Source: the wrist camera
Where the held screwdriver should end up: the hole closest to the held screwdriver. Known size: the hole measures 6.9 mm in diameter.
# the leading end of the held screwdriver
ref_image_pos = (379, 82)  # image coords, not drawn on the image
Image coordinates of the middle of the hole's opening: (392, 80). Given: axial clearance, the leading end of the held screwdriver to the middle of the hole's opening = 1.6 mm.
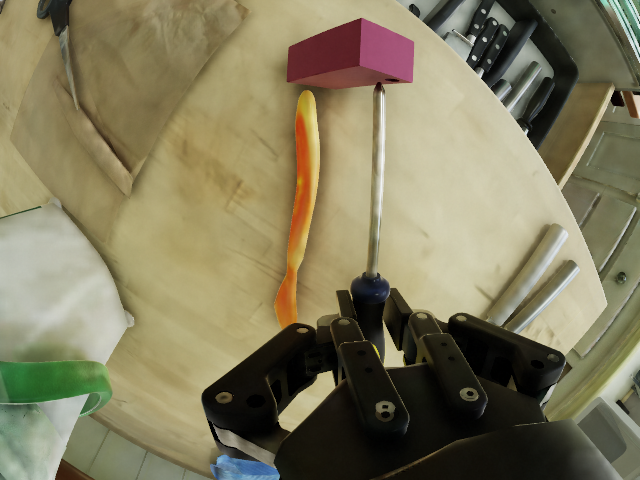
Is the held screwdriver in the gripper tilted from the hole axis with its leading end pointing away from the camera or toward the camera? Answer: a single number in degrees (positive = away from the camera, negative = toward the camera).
0
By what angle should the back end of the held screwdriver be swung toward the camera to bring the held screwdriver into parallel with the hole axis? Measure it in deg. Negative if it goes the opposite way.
0
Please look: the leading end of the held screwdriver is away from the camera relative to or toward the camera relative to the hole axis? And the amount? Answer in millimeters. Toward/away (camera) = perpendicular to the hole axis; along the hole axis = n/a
Can't tell exactly from this view: somewhere between 4.0 mm toward and 6.0 mm away. A closer look or another angle would help.
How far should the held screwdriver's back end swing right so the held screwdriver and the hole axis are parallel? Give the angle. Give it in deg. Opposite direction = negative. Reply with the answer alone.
-3
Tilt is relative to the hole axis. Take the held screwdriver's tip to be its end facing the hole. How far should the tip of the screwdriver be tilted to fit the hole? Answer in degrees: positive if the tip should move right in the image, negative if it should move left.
+3°
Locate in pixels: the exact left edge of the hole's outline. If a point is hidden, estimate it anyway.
(384, 79)
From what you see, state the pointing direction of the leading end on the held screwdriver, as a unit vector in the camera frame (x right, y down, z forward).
[-0.01, -0.94, -0.35]
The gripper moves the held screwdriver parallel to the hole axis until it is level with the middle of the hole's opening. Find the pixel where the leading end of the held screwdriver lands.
(379, 79)
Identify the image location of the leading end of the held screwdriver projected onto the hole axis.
(392, 83)
